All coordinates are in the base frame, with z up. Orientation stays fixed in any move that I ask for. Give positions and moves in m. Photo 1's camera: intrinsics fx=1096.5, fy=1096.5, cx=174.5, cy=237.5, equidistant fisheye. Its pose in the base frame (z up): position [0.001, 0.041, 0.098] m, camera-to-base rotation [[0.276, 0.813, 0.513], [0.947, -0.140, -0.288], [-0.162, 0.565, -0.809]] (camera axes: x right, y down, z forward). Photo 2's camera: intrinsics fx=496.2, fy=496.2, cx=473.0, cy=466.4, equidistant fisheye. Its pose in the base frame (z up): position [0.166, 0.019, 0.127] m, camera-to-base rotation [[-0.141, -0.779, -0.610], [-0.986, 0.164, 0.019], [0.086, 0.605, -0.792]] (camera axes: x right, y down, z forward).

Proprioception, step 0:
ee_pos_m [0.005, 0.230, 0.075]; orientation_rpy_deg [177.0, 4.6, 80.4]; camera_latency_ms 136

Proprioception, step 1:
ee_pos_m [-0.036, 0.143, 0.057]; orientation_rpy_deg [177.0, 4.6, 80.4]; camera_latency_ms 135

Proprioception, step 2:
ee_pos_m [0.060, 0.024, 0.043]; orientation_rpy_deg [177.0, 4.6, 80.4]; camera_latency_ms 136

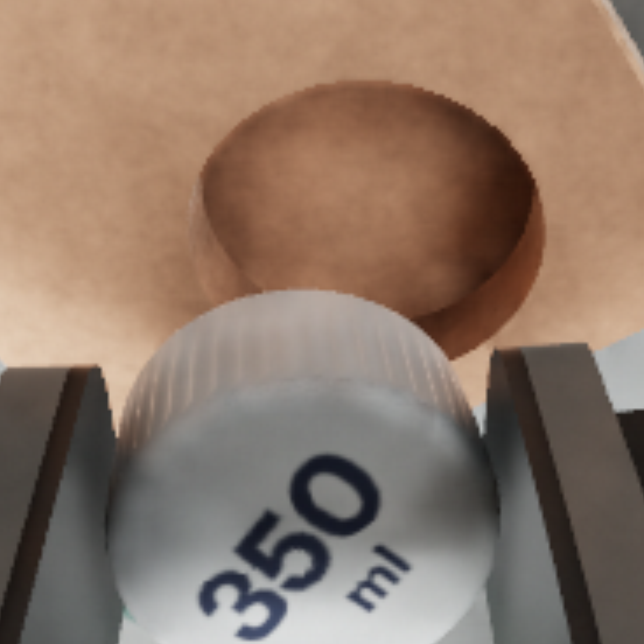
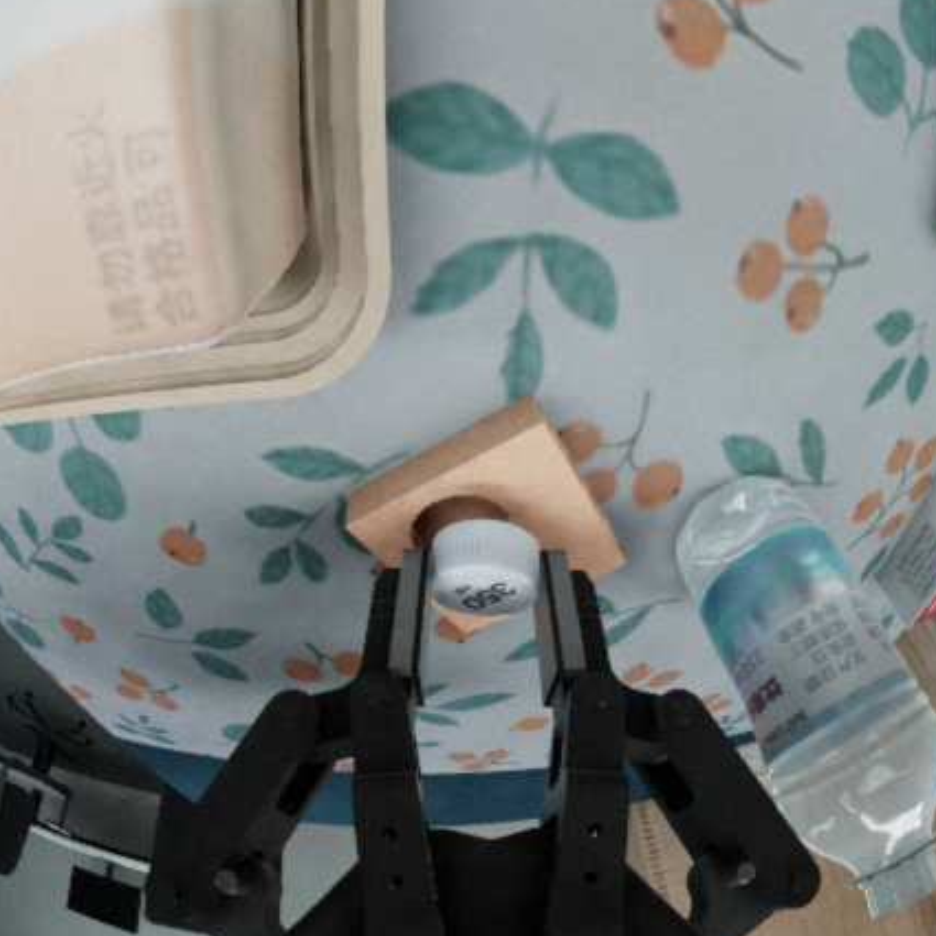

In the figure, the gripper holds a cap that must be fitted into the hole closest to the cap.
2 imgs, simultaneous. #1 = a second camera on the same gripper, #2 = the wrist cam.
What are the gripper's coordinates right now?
[0.060, 0.024, 0.043]
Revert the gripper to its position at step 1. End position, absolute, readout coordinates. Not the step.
[-0.036, 0.143, 0.057]
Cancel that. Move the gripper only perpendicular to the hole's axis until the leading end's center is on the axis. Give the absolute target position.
[0.051, 0.031, 0.043]
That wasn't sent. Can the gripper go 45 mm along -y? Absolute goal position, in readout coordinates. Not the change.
[0.060, -0.021, 0.043]
